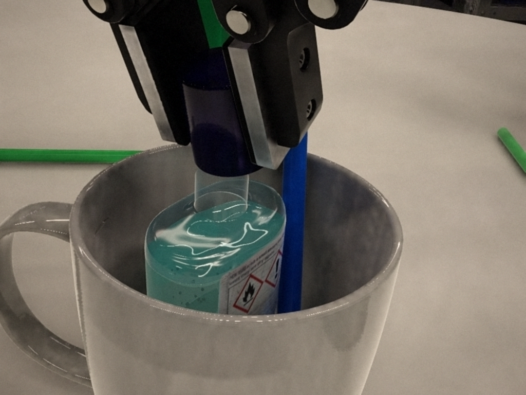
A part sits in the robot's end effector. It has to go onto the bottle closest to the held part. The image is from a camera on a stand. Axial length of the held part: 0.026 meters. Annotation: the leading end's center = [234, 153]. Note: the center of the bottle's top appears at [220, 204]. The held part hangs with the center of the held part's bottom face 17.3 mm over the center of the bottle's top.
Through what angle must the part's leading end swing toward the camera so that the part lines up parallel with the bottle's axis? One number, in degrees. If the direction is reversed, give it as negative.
7
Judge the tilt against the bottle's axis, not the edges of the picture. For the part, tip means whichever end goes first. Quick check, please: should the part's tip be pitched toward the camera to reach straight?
Yes
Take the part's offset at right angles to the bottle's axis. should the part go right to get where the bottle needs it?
no
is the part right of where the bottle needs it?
yes
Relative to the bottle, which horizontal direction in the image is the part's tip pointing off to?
Right
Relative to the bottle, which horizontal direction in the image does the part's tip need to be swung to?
Left
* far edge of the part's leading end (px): [234, 130]
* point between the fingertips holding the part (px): [239, 128]
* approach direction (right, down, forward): [-0.07, 0.85, 0.52]
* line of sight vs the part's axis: 56°
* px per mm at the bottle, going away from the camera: 1.9
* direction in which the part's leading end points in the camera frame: [0.09, 0.78, 0.63]
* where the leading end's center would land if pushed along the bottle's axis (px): [231, 206]
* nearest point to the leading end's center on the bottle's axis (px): [222, 151]
